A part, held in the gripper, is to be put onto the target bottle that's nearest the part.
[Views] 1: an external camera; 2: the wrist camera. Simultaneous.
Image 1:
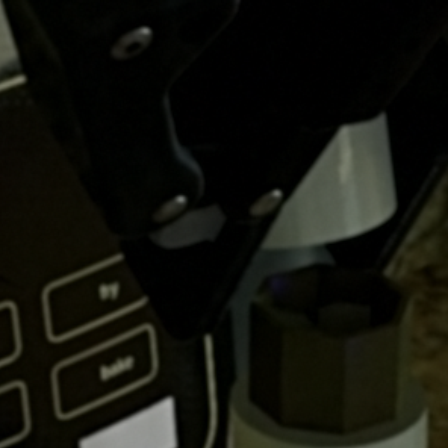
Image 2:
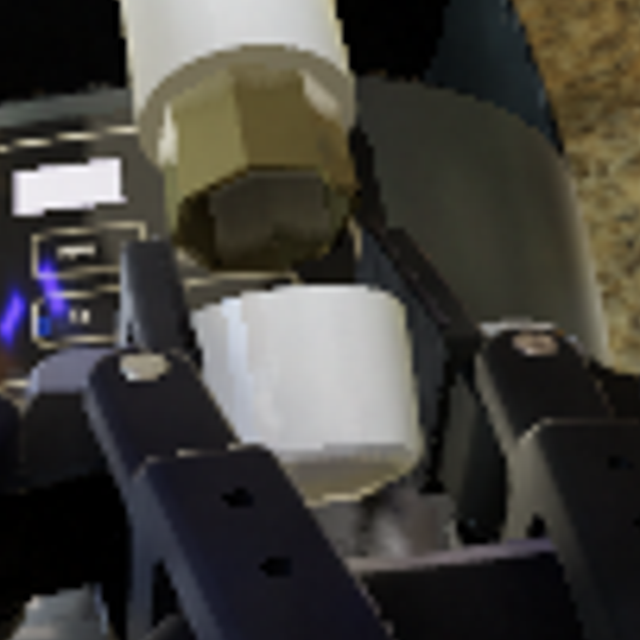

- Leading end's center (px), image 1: (295, 214)
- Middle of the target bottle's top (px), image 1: (331, 300)
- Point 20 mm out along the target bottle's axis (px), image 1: (334, 182)
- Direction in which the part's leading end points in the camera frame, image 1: [0.12, 0.92, 0.37]
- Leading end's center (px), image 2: (286, 330)
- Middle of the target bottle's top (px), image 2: (265, 222)
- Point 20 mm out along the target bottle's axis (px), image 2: (287, 356)
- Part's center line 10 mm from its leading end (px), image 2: (295, 405)
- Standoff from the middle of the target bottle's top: 1.23 cm
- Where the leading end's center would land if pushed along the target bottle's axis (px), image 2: (273, 252)
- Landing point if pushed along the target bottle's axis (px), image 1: (294, 286)
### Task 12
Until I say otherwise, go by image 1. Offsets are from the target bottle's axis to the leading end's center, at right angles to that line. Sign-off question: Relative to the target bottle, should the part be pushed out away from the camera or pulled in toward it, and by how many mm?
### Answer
In toward the camera, 4.4 mm
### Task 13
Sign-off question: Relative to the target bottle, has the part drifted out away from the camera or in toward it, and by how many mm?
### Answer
Out away from the camera, 4.4 mm
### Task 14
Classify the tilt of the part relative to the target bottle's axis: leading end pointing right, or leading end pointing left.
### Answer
Right
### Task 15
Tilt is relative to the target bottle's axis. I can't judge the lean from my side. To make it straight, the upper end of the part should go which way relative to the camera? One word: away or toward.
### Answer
toward
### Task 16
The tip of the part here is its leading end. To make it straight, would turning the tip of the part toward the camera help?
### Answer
No
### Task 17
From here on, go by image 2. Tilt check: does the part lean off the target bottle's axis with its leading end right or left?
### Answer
Right
